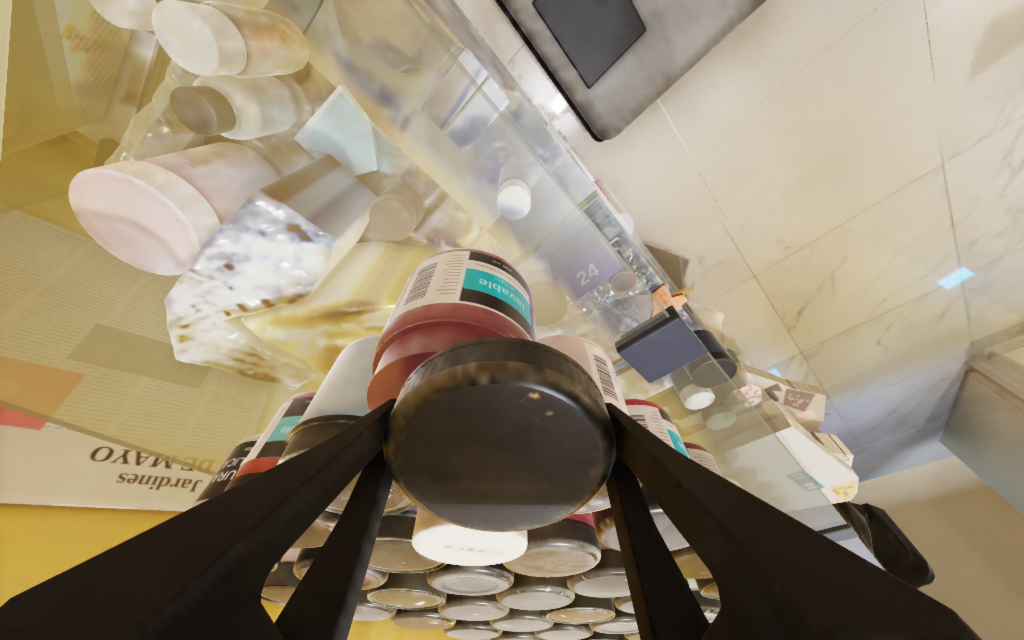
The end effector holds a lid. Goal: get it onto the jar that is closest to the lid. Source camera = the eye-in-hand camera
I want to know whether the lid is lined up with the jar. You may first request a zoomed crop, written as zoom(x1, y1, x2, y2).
zoom(230, 100, 770, 640)
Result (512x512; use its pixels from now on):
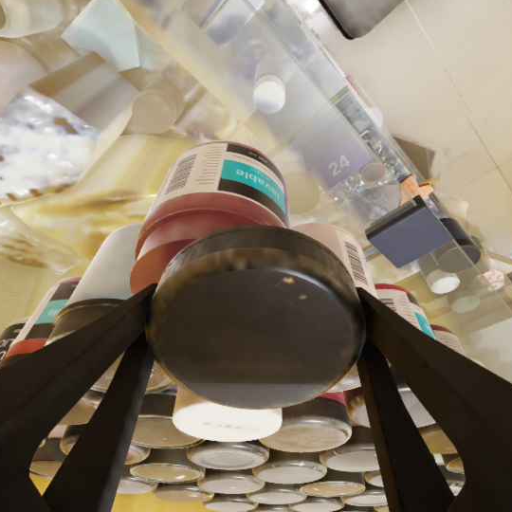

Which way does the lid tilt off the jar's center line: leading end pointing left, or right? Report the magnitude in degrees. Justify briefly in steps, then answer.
Leading end at (257, 310)
10 mm back along its center line: (256, 333)
If it were straight, that would be at (256, 337)
The difference has a component of 0.8 px left
At about 3.09 px/mm, that's 0.8 / 3.09 = 0.3 mm
Its back end leans asin(0.3 / 10) = 2° that way, so its leading end points right
=> right, 2°

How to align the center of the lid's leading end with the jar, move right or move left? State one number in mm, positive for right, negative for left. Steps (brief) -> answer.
Leading end at (257, 310), jar at (209, 294)
Gap along the axis ≈ 12.6 mm
Pushed straight on, it lands at (258, 282)
Its miss has a component of 47.2 px right
Scale that way ≈ 2.58 px/mm
Offset = 47.2 / 2.58 = 18.3 mm
=> -18.3

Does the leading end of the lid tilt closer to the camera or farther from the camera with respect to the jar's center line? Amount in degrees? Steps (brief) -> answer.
Leading end at (257, 310)
10 mm back along its center line: (256, 333)
If it were straight, that would be at (256, 337)
The difference has a component of 3.3 px closer to the camera
At about 1.68 px/mm, that's 3.3 / 1.68 = 2.0 mm
Its back end leans asin(2.0 / 10) = 12° that way, so its leading end points farther from the camera
=> farther, 12°

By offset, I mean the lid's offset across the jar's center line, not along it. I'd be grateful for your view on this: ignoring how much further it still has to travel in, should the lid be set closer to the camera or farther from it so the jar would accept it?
farther

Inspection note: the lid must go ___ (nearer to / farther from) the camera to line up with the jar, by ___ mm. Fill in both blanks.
Farther from, 10.4 mm
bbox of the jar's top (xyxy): [129, 238, 286, 335]
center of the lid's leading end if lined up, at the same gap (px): (204, 323)
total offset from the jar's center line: 21.1 mm
